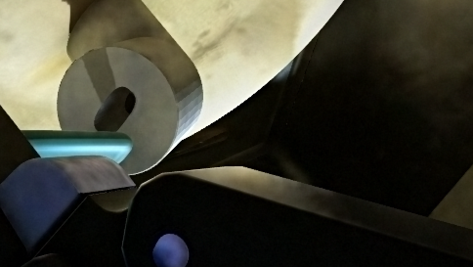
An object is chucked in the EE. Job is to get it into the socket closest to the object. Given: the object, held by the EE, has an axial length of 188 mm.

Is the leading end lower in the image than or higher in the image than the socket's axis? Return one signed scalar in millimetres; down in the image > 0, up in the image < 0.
12.8
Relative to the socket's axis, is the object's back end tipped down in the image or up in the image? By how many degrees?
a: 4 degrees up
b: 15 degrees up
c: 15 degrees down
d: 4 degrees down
b
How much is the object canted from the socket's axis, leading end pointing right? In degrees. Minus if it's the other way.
4
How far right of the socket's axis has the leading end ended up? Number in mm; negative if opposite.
4.8
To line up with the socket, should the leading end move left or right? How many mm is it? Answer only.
4.8 mm left
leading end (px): (124, 151)
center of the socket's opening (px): (114, 111)
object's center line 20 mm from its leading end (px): (97, 152)
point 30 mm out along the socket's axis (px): (75, 134)
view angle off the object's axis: 25 degrees
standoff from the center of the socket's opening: 2.3 mm
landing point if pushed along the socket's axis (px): (126, 149)
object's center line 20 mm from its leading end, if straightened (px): (100, 169)
